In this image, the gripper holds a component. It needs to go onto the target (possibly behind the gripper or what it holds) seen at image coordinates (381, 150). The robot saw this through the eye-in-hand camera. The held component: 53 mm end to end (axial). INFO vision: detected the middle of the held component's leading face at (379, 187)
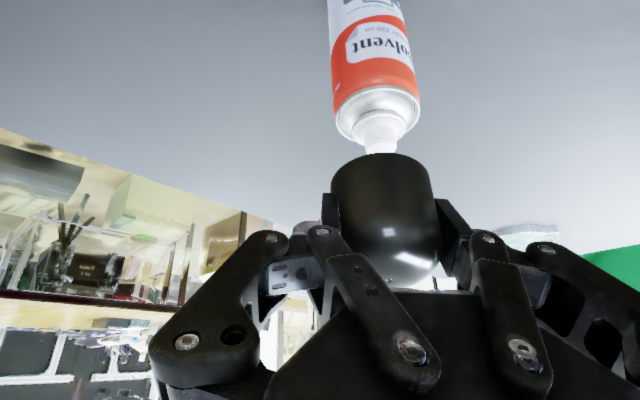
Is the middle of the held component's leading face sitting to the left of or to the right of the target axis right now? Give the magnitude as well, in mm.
4 mm left
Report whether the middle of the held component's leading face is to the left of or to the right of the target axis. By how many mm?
4 mm left
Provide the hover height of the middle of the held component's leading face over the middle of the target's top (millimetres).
25
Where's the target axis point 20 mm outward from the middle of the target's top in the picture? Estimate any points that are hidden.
(385, 180)
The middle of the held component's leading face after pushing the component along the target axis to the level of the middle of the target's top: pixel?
(374, 148)
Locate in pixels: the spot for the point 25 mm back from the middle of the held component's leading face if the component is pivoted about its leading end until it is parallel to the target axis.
(384, 231)
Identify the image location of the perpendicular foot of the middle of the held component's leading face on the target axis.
(386, 189)
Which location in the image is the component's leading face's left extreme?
(331, 193)
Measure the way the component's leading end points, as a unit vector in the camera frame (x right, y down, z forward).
[0.03, -0.79, 0.61]
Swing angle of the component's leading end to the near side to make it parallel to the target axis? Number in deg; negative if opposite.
12
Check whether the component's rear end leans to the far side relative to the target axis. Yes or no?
No
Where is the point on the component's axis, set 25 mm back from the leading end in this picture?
(383, 226)
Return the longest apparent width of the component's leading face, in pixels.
99
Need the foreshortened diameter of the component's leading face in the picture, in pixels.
63
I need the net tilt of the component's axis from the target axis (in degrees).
12
